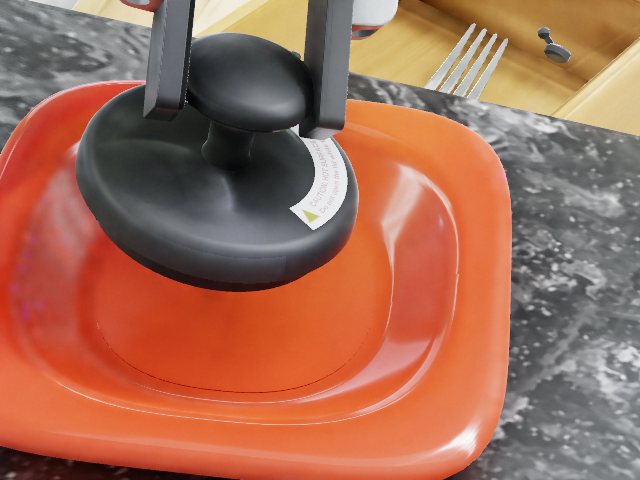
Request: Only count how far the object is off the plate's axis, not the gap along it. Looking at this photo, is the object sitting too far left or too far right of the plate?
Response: It's sitting too far left.
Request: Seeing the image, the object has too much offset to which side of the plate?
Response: The left
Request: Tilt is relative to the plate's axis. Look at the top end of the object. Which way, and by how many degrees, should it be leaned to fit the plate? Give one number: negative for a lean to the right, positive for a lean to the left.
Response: +12°
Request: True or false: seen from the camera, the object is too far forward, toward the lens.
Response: True
